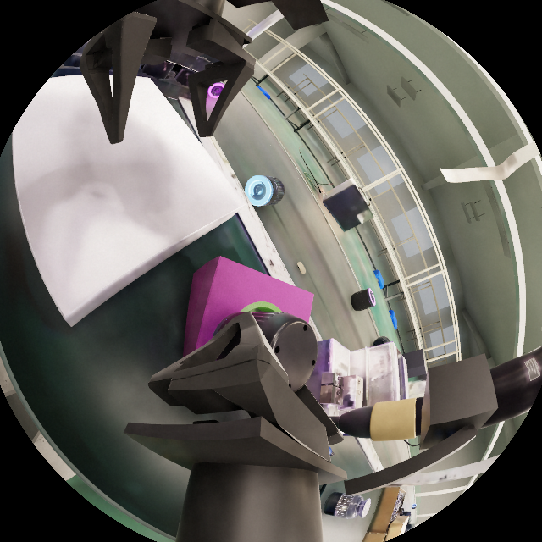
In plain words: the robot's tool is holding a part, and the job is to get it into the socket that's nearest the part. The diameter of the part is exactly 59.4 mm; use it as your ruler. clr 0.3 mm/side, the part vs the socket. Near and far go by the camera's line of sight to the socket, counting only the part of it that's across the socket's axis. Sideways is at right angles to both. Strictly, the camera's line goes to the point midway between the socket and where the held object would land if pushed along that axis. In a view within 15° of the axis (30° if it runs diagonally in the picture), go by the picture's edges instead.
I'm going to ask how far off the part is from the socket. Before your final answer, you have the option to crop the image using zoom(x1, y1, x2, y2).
zoom(100, 230, 330, 460)
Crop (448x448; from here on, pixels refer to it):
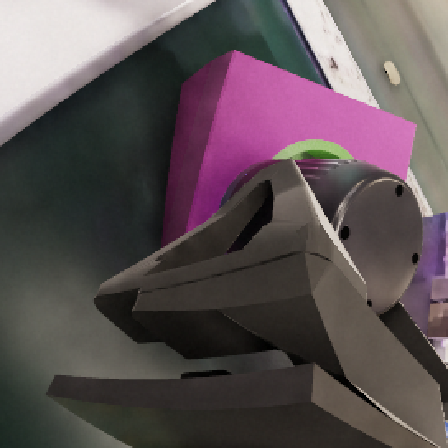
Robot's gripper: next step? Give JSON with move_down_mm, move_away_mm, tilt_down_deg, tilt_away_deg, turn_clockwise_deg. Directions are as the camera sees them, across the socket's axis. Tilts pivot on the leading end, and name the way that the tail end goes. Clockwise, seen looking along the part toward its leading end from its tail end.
{"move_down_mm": -13.4, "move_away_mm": 25.9, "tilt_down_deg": 5, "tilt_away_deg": -7, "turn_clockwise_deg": 0}
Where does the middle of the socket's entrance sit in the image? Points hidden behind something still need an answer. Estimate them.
(314, 208)
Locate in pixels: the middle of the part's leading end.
(271, 222)
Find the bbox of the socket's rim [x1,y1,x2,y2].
[260, 149, 360, 264]
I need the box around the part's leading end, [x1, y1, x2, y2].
[214, 159, 318, 282]
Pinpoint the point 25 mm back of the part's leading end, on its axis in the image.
(307, 231)
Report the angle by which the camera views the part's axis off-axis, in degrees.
37
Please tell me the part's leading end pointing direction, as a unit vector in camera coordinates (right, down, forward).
[-0.70, 0.13, 0.71]
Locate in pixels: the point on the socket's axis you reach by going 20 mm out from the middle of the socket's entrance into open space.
(337, 215)
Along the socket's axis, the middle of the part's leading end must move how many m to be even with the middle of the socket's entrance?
0.0093 m
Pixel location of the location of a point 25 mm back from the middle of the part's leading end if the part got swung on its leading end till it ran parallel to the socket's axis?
(299, 234)
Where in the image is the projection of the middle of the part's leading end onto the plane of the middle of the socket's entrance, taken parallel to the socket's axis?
(262, 218)
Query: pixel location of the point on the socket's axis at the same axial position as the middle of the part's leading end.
(324, 211)
